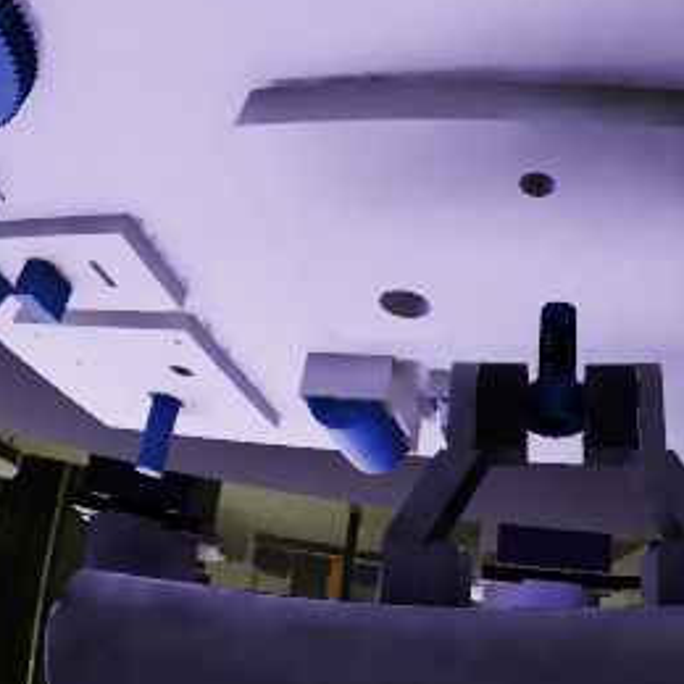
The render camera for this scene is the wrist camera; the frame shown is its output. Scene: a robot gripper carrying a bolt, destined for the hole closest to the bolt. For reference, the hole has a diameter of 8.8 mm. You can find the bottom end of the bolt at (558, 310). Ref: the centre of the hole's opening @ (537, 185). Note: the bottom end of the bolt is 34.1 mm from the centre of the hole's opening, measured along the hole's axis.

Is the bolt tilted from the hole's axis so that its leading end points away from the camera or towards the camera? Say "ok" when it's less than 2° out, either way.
away

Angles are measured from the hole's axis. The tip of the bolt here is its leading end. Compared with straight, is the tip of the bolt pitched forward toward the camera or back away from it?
The tip is pitched back away from the camera.

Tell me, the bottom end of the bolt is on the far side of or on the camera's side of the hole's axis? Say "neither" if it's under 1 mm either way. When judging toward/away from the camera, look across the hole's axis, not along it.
far side

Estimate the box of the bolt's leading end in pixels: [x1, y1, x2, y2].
[540, 299, 576, 321]

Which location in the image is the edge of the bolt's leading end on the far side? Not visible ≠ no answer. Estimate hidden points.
(557, 321)

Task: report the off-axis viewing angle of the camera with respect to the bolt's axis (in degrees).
54

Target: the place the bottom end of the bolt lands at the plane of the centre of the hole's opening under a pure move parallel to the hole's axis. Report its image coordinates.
(566, 192)
